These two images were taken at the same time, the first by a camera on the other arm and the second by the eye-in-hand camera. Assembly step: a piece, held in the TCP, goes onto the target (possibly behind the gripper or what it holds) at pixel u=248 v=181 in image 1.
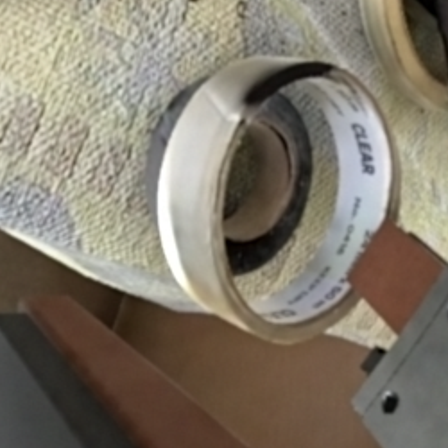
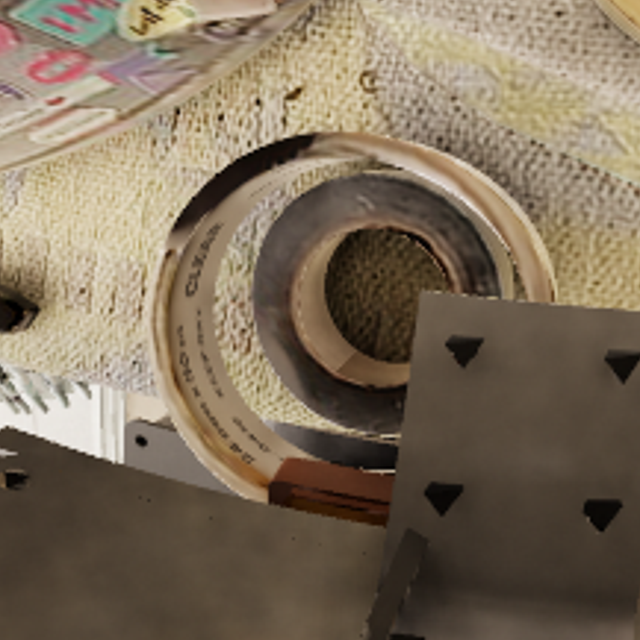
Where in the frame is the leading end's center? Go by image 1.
(262, 188)

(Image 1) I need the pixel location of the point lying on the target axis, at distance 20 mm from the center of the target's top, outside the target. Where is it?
(283, 192)

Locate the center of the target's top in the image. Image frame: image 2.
(373, 307)

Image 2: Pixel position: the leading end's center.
(367, 316)

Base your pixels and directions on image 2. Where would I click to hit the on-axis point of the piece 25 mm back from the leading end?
(343, 331)

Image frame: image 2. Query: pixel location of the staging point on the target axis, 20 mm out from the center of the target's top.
(353, 321)

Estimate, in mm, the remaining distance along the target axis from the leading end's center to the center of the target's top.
8 mm

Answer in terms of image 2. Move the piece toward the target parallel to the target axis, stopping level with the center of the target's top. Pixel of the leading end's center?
(375, 310)

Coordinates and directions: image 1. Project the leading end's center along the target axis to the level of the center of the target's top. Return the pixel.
(249, 183)

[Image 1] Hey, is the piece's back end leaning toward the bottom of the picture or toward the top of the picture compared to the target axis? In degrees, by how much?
Up, 3°

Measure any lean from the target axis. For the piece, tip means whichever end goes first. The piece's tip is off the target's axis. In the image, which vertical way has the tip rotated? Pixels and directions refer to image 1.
Down

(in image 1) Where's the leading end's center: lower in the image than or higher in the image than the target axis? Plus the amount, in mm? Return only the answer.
Lower, 1 mm
